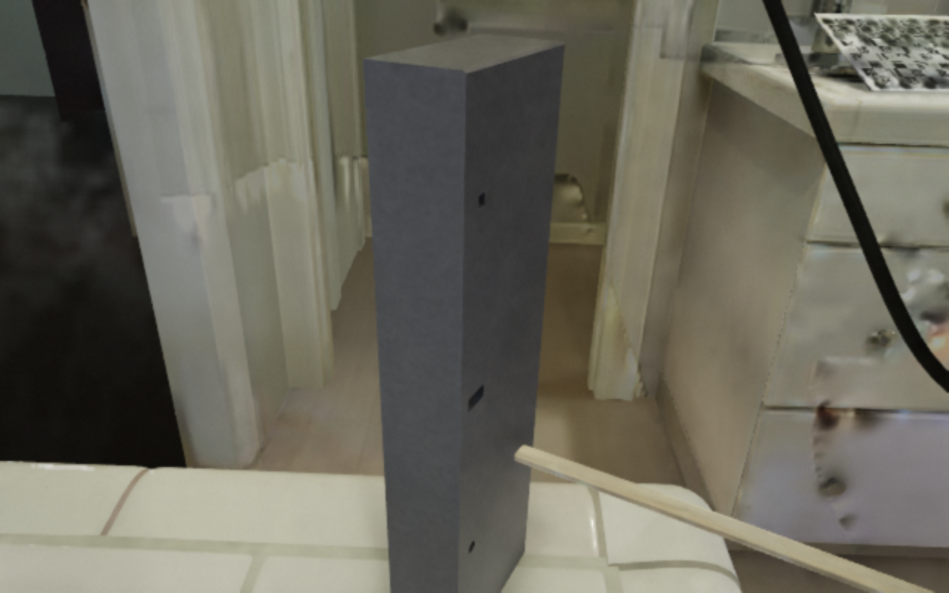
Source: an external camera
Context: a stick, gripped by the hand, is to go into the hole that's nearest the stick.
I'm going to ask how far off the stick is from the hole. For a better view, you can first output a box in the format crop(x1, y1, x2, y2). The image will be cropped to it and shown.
crop(430, 340, 670, 580)
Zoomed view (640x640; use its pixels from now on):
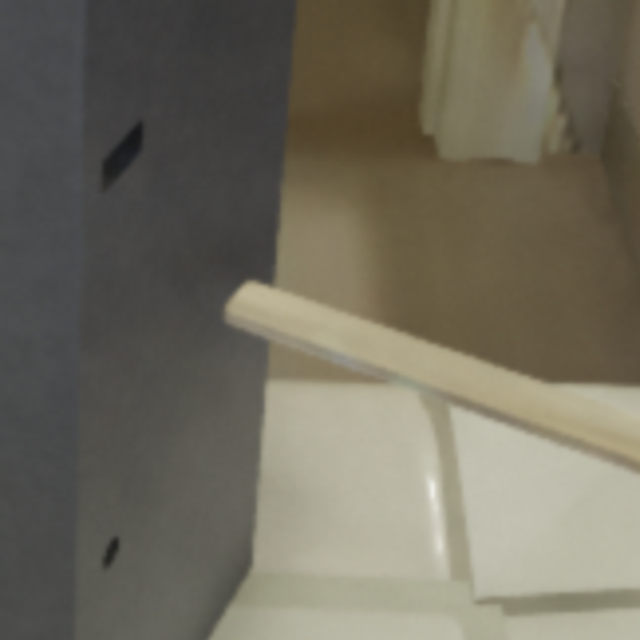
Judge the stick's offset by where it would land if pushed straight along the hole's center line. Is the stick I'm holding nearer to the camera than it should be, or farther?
It's farther than it should be.
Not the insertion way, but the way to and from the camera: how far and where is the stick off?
5.1 mm too far from the camera
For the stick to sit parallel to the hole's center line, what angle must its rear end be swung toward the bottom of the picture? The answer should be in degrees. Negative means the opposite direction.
-1
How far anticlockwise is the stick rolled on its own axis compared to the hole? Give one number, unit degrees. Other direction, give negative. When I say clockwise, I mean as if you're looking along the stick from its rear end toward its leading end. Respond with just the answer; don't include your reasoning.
-7
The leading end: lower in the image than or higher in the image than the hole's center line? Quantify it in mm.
7.6 mm lower
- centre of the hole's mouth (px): (122, 157)
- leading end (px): (235, 300)
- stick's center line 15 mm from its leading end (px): (415, 369)
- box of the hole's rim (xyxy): [101, 120, 143, 193]
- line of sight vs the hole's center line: 68°
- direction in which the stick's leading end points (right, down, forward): [-0.87, -0.25, 0.41]
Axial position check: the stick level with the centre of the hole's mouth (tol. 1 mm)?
no
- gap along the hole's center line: 10.9 mm
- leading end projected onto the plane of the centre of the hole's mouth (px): (113, 255)
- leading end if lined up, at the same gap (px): (247, 199)
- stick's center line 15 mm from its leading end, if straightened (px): (416, 366)
